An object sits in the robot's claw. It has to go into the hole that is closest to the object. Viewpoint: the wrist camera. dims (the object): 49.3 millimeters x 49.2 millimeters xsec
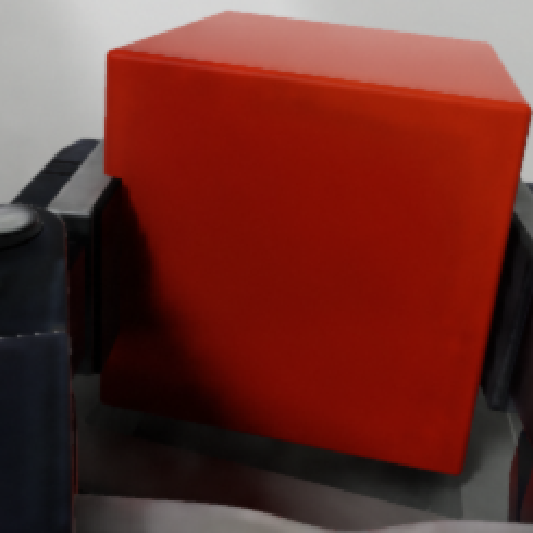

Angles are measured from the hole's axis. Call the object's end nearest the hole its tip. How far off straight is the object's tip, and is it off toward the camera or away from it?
5°, away from the camera
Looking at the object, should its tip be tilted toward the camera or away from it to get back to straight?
toward
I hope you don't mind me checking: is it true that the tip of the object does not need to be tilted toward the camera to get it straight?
No
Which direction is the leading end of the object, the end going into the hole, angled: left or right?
right
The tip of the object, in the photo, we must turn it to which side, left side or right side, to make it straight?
left
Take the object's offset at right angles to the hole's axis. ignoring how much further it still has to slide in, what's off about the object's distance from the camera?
it's too far
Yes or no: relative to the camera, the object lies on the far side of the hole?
Yes
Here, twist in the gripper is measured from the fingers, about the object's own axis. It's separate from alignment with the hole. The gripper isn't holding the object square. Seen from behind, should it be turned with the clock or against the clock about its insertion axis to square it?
It should be turned against the clock.
